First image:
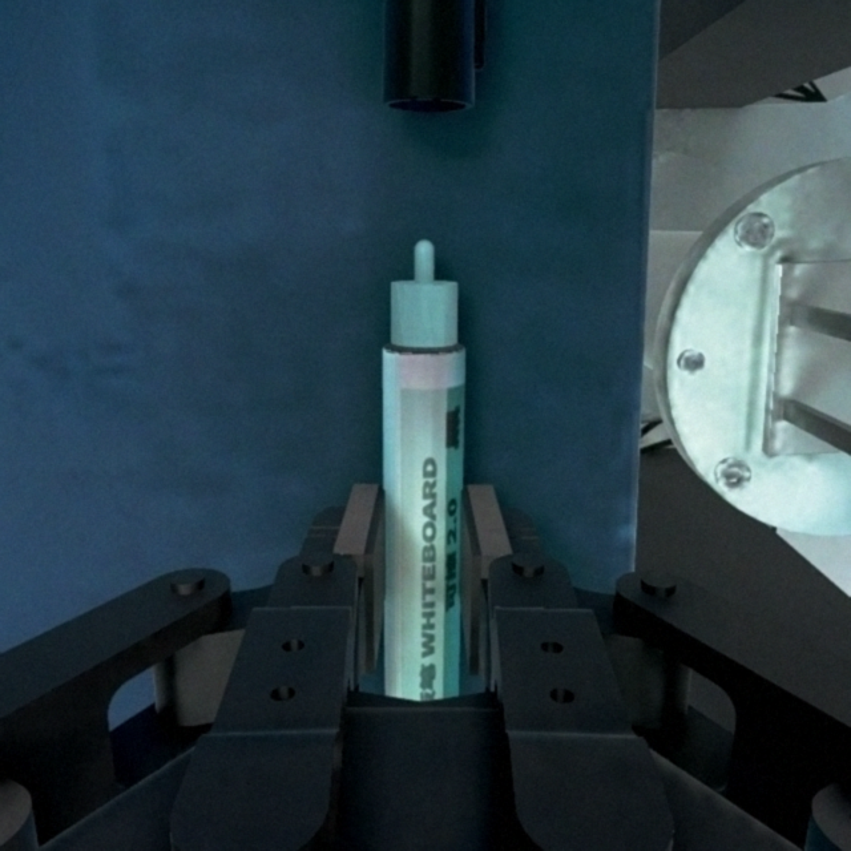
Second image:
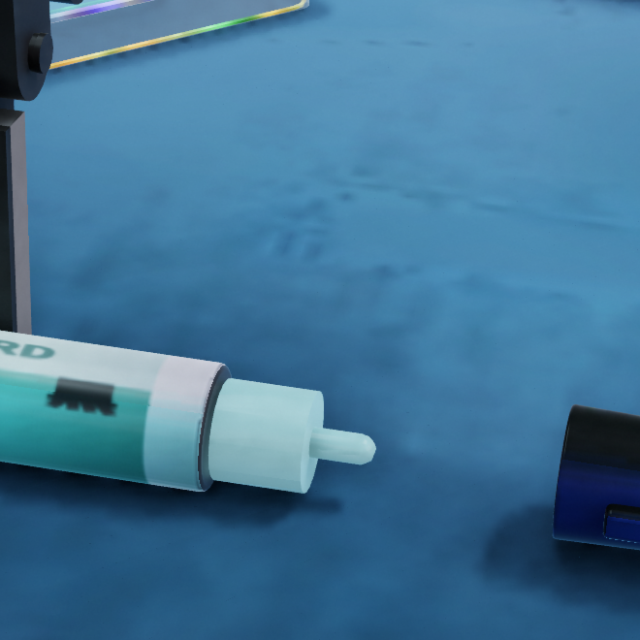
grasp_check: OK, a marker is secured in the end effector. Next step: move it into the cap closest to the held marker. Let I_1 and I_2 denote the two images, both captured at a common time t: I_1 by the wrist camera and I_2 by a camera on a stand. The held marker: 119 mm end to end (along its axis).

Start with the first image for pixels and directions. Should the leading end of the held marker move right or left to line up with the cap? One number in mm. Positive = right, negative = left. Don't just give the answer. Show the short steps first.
Leading end at (424, 239), cap at (427, 105)
Gap along the axis ≈ 22.9 mm
Pushed straight in, it lands at (425, 107)
Its miss has a component of 2.0 px left
Scale that way ≈ 5.65 px/mm
Offset = 2.0 / 5.65 = 0.4 mm
Answer: +0.4

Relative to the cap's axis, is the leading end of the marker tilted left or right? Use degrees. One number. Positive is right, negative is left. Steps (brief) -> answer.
Leading end at (424, 239)
50 mm back along its center line: (423, 494)
If it were straight, that would be at (422, 494)
The difference has a component of 1.4 px right
At about 4.96 px/mm, that's 1.4 / 4.96 = 0.3 mm
Its rear end leans asin(0.3 / 50) = 0° that way
Answer: 0
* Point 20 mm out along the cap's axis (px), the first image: (426, 223)
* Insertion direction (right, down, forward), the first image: [0.01, -0.97, -0.25]
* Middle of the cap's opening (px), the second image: (562, 470)
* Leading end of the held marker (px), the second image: (375, 451)
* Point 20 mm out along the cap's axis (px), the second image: (399, 446)
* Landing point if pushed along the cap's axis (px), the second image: (562, 479)

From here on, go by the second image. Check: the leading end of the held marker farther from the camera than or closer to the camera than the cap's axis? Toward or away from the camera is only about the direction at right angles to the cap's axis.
Farther

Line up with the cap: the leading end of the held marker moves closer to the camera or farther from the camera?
Closer
